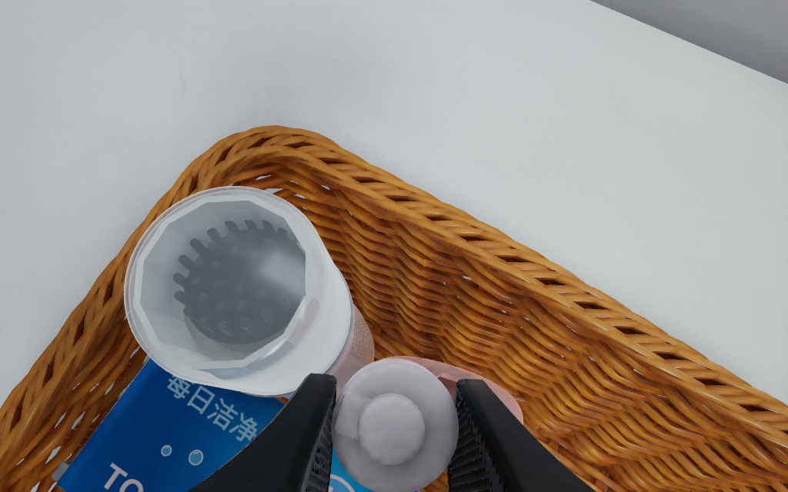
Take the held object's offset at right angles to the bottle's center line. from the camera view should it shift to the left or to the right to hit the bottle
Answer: to the right
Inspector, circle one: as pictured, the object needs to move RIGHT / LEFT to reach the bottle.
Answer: Right
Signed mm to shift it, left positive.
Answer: -12.9 mm
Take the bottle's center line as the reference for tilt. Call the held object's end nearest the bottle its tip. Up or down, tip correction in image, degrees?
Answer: Down 9°
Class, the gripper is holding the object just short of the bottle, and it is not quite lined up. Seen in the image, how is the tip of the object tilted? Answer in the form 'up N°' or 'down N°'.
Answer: up 9°
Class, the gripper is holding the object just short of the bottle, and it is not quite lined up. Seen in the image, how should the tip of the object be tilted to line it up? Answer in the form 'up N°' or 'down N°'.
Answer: down 9°
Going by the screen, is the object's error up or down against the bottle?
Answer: The error is down on the screen.
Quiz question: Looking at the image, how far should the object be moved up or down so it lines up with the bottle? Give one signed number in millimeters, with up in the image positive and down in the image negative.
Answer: +1.6 mm
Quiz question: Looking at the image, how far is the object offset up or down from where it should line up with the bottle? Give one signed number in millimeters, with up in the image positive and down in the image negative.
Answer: -1.6 mm
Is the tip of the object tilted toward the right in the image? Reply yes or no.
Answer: no
